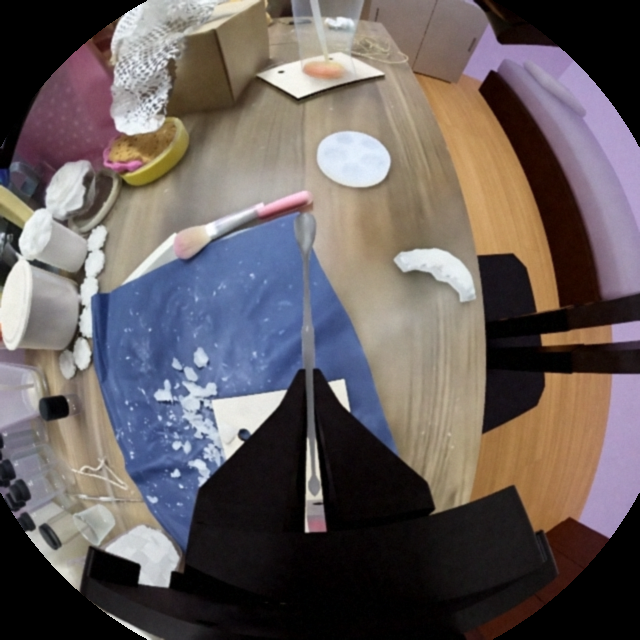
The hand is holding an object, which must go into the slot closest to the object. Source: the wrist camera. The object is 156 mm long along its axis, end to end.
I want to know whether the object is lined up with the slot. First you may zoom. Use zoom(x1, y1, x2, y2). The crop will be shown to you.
zoom(260, 450, 360, 550)
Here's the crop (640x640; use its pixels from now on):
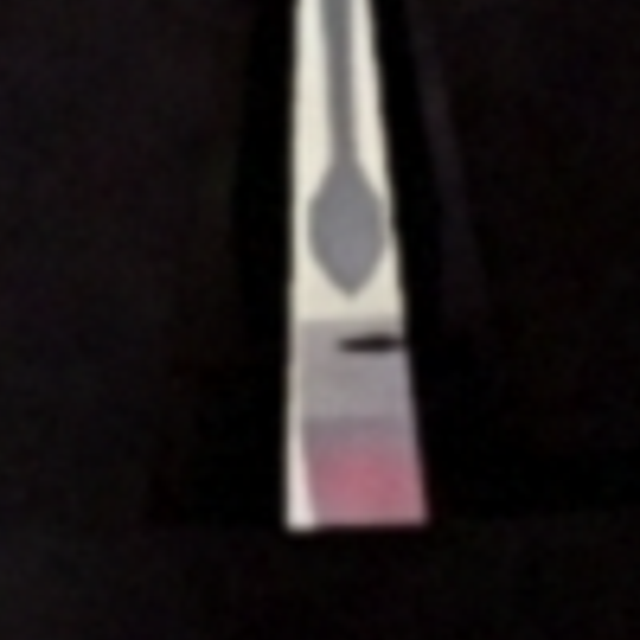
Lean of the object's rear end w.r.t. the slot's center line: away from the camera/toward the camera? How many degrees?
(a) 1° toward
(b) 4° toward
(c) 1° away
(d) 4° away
d
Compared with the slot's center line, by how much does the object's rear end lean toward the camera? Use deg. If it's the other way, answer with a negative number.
-4
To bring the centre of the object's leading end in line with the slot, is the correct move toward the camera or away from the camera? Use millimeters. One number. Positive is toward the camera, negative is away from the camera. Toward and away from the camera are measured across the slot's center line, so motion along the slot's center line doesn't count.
-0.6
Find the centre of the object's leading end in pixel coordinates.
(351, 299)
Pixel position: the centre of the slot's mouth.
(375, 343)
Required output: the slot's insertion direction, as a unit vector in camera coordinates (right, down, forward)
[0.03, 0.97, 0.24]
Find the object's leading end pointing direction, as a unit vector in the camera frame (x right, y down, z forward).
[0.02, 0.99, 0.17]
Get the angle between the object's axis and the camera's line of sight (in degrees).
40°
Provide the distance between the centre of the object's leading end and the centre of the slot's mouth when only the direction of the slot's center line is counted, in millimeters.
9.6 mm
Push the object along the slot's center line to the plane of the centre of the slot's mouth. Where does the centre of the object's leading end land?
(355, 350)
